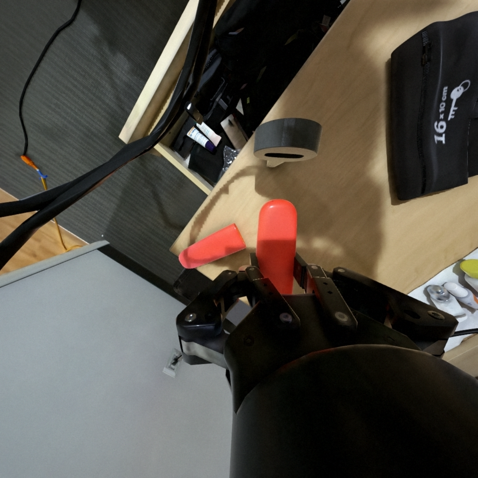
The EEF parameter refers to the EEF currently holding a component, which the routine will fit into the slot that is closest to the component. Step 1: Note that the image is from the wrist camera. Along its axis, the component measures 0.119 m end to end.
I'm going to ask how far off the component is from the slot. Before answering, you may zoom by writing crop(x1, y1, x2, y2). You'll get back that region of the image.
crop(210, 110, 410, 310)
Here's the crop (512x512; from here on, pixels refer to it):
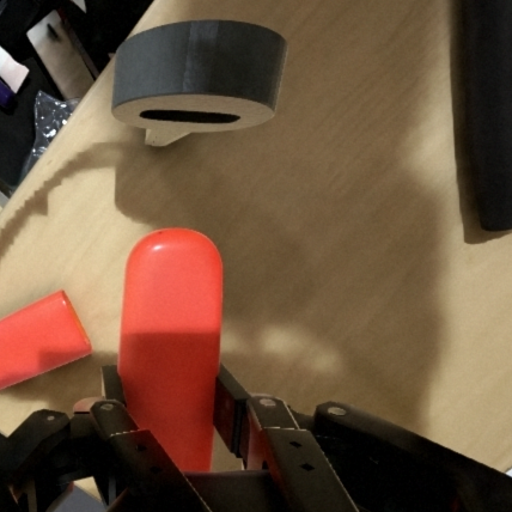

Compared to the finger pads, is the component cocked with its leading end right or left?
Right

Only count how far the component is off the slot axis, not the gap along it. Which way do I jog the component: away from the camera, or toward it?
away

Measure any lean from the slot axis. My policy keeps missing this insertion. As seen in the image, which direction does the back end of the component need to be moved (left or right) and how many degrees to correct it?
Left, 5 degrees

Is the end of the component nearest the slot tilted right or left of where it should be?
left
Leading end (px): [174, 228]
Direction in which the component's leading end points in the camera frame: [-0.01, -0.96, -0.29]
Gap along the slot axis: 39.2 mm
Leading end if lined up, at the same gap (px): [173, 227]
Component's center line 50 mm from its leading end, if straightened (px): [156, 353]
